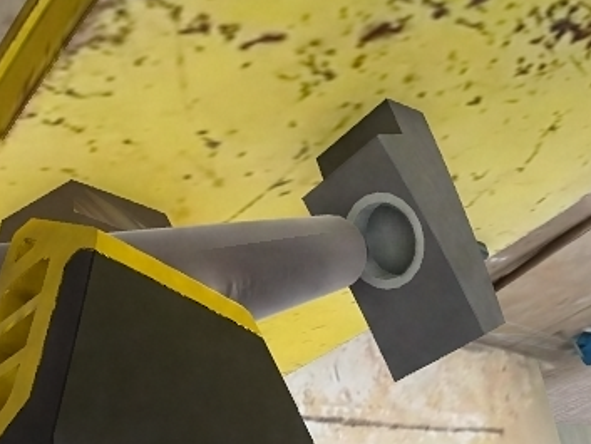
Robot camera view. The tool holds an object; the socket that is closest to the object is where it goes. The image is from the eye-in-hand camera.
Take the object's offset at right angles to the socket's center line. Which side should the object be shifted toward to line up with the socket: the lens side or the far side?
the lens side
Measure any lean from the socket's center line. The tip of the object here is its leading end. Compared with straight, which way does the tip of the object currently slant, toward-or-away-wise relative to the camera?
Away from the camera
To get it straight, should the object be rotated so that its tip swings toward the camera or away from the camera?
Toward the camera
